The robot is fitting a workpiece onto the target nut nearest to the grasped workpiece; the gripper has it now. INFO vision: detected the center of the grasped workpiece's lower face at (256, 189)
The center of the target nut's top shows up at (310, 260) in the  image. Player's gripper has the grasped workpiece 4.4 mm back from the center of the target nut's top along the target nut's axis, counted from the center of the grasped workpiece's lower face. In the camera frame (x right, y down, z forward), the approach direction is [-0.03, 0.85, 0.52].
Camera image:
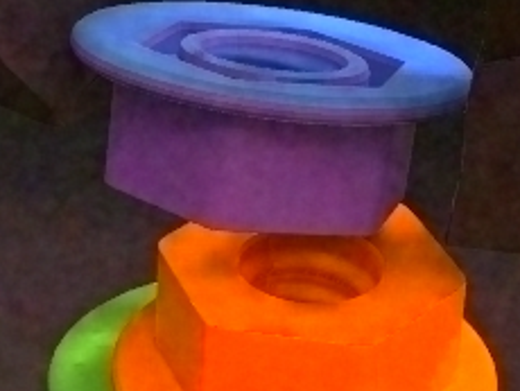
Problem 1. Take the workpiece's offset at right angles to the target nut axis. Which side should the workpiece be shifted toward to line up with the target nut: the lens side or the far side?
the lens side

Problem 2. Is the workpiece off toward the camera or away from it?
away

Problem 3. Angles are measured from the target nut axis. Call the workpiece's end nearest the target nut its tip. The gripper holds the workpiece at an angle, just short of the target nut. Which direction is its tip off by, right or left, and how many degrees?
Left, 4 degrees

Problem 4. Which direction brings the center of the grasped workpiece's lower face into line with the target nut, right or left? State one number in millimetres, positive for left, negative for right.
-5.0

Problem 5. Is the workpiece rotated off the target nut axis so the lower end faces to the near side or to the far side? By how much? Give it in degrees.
near side, 13°

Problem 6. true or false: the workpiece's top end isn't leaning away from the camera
false

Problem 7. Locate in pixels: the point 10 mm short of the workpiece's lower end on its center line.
(271, 78)

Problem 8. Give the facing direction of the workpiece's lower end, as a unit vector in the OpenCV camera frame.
[-0.12, 0.94, 0.32]

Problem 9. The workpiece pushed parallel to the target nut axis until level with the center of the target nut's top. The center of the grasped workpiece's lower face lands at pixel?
(254, 232)
